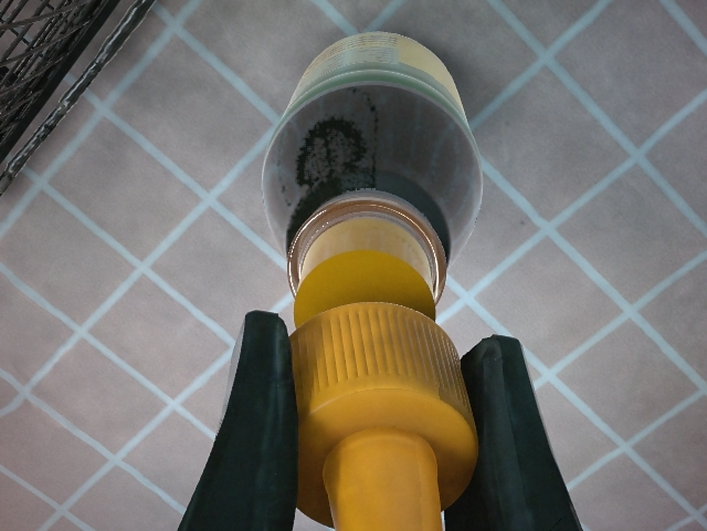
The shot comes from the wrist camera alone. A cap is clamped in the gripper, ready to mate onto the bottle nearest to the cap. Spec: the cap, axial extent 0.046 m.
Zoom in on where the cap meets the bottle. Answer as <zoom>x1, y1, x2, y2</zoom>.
<zoom>150, 121, 560, 531</zoom>
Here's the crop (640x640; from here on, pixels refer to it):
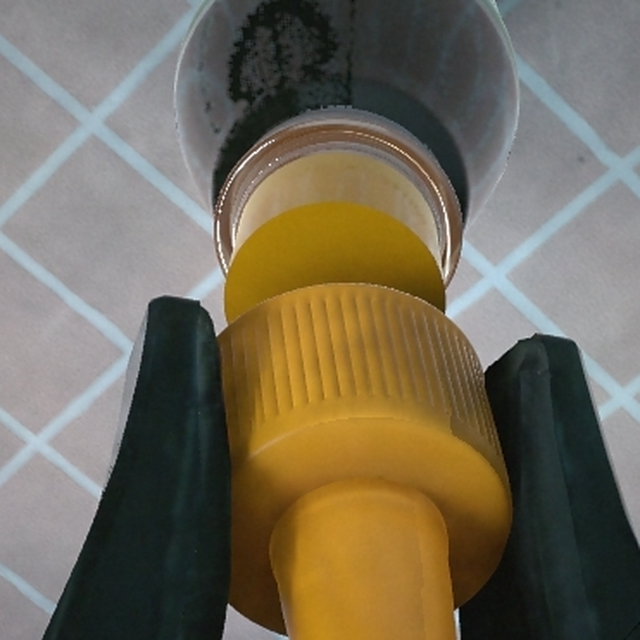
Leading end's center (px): (335, 404)
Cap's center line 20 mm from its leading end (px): (356, 541)
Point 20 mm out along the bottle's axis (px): (328, 397)
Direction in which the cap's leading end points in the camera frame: [-0.08, -0.52, 0.85]
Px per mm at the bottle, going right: 8.8
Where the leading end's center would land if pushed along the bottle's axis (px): (339, 342)
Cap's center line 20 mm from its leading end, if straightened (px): (330, 520)

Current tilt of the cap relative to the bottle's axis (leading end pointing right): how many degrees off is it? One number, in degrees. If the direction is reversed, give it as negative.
-7

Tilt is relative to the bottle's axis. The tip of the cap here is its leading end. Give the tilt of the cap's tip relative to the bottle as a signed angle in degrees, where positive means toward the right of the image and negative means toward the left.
-7°

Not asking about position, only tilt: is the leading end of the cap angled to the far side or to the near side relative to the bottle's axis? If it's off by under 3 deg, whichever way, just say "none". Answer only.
Near side

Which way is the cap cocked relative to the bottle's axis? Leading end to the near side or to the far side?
Near side

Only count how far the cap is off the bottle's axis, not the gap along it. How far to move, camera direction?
4.9 mm toward the camera.

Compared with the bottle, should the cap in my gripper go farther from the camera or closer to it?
It should go closer to the camera.

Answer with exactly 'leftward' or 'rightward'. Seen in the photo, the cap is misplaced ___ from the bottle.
rightward
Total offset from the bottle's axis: 4.9 mm
